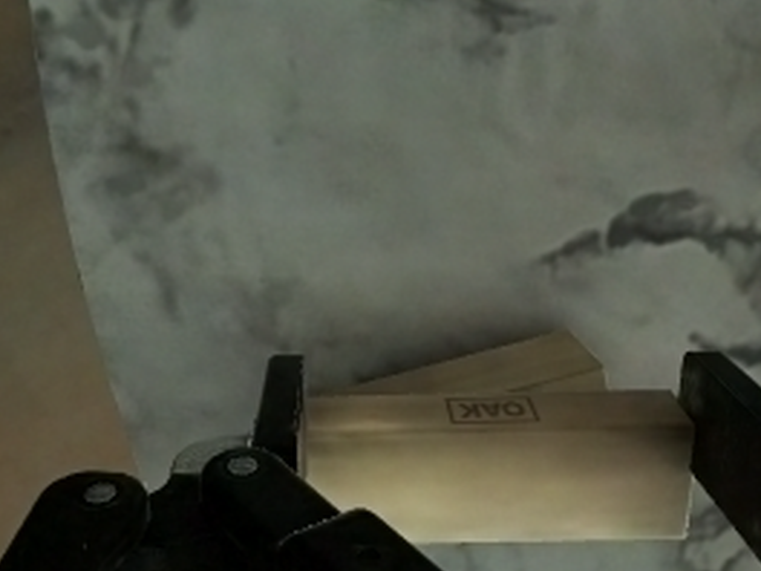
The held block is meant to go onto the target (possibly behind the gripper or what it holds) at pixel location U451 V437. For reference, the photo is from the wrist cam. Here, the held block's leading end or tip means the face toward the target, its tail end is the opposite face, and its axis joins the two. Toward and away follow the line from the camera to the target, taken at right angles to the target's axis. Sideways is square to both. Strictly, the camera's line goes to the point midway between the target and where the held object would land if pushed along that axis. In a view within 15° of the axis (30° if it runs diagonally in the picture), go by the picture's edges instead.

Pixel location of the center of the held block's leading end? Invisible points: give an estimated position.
(482, 446)
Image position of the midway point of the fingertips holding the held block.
(483, 378)
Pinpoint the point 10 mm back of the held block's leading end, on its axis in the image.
(491, 474)
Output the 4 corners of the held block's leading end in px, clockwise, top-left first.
(297, 395), (672, 388), (659, 495), (301, 502)
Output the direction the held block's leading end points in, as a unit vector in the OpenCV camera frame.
[-0.01, -0.31, 0.95]
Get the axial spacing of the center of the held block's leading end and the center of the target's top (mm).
15
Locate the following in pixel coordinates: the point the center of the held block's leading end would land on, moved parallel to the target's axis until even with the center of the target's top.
(467, 415)
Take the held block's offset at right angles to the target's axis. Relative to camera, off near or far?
Near
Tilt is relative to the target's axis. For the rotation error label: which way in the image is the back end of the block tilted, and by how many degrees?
Left, 5°
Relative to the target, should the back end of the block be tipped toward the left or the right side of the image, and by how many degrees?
Toward the right side, 5 degrees
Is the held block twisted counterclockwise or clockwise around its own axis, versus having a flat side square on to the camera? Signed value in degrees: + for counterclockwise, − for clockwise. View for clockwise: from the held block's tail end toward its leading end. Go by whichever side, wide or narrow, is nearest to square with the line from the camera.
-17
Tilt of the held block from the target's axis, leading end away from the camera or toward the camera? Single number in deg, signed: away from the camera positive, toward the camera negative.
-3
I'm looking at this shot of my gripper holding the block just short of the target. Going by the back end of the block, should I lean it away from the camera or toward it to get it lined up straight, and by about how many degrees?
Toward the camera, 3°
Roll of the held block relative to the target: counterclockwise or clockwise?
clockwise
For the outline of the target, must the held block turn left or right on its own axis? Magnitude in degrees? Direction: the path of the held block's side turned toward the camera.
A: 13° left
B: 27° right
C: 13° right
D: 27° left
A
